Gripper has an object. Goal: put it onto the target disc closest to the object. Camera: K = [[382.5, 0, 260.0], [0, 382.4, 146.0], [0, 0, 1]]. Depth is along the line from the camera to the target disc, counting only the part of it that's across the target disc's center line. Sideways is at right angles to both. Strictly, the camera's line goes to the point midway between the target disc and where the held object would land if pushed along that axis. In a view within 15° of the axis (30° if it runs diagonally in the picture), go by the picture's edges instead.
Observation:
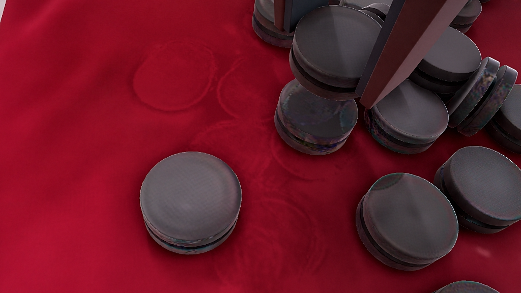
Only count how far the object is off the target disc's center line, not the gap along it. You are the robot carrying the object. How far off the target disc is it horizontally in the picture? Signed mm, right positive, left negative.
-1.1 mm

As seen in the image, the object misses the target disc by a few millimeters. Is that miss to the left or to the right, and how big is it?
To the left, 1.1 mm

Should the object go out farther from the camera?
No

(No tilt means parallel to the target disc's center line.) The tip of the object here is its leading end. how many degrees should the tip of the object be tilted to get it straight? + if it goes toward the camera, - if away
+8°
